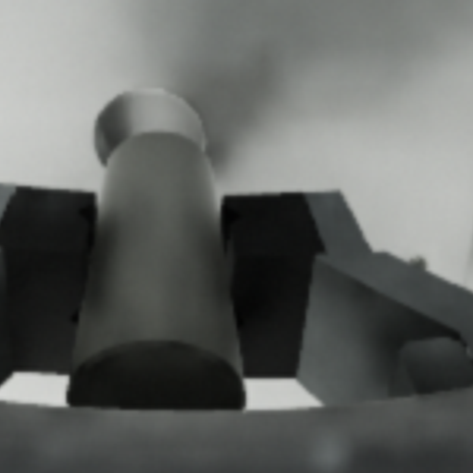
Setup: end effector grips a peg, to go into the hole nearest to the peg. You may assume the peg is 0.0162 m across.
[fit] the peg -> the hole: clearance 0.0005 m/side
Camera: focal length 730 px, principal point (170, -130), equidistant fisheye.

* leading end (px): (158, 178)
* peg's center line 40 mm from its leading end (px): (156, 348)
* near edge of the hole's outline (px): (160, 89)
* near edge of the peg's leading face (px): (170, 130)
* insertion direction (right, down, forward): [0.07, -0.01, 1.00]
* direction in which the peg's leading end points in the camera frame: [-0.01, -0.04, 1.00]
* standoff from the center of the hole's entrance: 6.6 mm
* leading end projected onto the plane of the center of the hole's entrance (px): (162, 161)
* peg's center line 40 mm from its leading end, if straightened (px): (126, 336)
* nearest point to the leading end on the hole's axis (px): (144, 156)
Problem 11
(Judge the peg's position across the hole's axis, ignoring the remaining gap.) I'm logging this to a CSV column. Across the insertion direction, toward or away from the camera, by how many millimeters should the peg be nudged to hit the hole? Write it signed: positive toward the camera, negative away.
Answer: 3.0
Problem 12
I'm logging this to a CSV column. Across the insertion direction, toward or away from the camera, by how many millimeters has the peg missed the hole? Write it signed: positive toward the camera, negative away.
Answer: -3.0
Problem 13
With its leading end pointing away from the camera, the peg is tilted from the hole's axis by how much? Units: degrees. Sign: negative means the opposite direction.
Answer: -1
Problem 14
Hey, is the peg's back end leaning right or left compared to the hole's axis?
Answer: right
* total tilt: 5°
